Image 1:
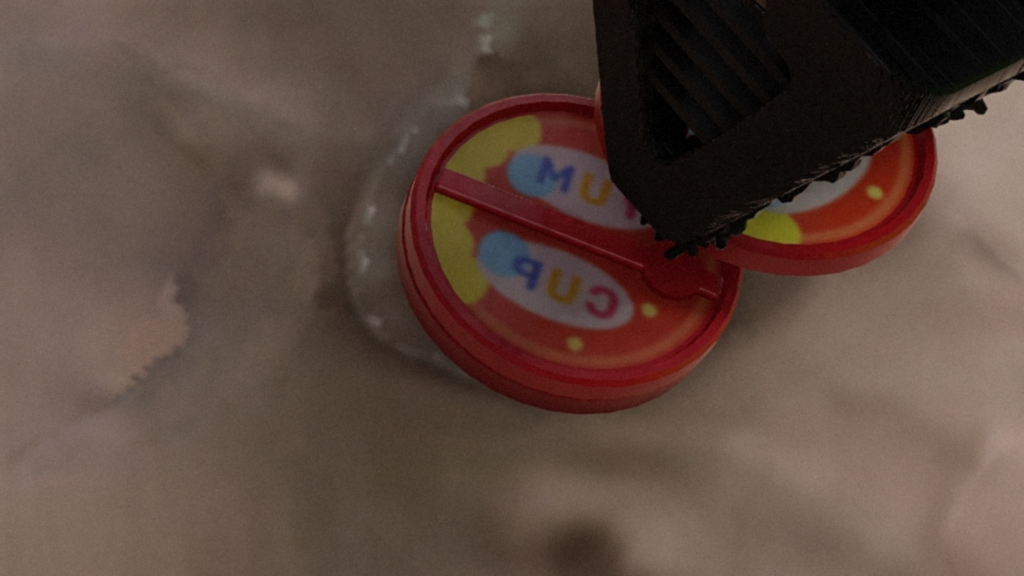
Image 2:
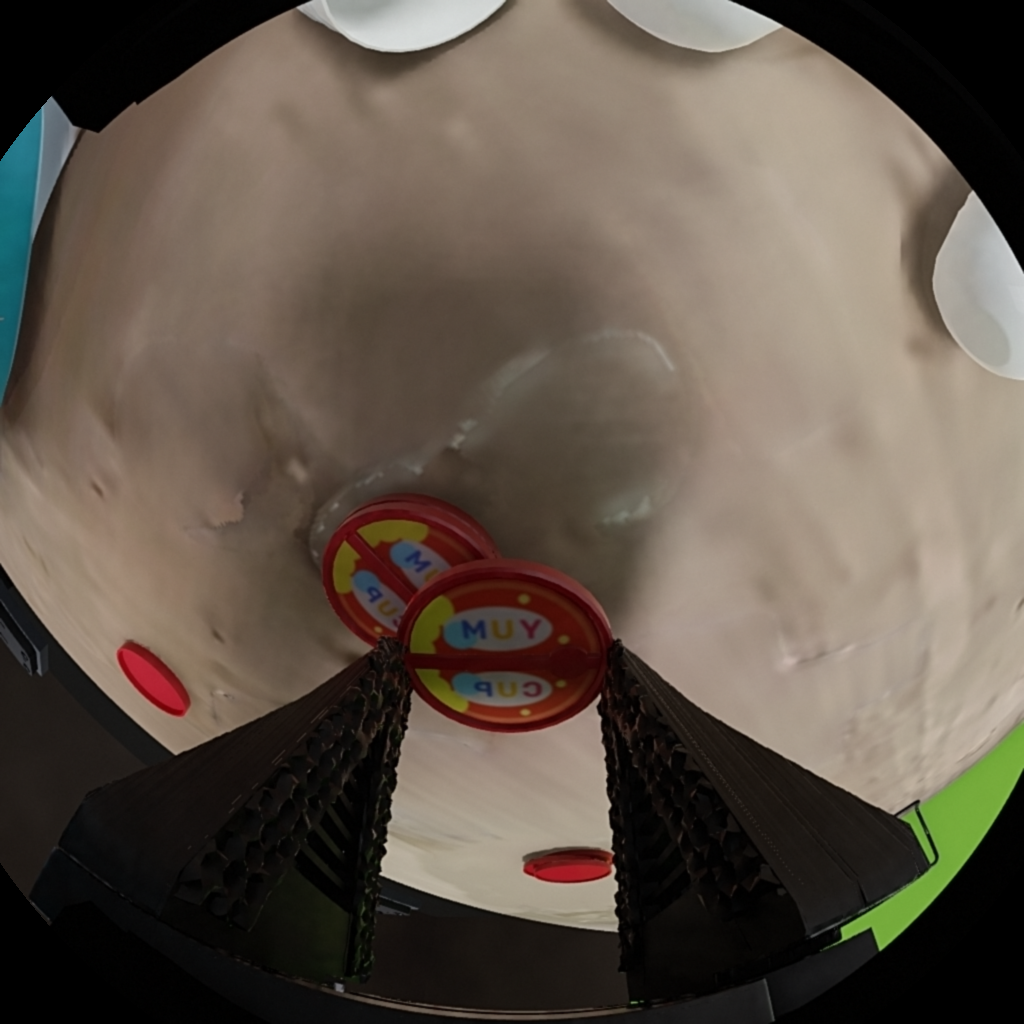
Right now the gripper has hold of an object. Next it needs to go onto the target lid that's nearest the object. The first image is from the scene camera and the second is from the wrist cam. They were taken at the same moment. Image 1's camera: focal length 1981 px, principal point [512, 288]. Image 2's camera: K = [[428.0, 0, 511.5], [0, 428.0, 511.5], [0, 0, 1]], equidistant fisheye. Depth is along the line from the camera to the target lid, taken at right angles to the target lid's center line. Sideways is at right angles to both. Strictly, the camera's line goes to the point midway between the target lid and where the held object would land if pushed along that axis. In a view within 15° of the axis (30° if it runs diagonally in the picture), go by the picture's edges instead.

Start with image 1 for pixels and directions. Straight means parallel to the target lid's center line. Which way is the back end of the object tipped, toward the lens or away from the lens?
Away from the lens
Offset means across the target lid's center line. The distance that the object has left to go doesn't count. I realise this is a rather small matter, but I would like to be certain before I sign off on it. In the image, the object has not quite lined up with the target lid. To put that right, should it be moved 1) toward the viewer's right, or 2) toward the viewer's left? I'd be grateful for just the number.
2
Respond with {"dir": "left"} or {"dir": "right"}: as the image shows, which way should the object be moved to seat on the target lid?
{"dir": "left"}
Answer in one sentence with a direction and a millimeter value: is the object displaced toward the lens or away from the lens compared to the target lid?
It is displaced 21 mm away from the lens.
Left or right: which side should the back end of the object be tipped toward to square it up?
Right
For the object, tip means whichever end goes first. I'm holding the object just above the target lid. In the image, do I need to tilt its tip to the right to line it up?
No
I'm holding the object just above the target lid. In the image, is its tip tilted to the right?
Yes
